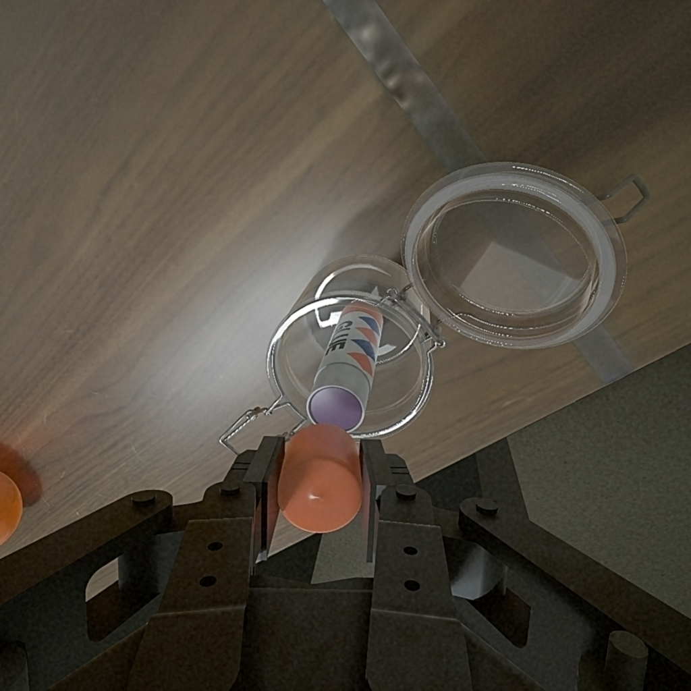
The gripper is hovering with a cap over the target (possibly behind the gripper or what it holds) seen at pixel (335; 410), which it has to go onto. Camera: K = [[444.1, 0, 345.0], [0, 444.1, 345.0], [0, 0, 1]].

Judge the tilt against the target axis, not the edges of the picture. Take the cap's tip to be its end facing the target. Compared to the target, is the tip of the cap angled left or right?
Left.

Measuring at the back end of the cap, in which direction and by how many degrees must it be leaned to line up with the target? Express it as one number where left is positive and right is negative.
+6°

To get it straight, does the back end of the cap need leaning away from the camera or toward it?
Away from the camera
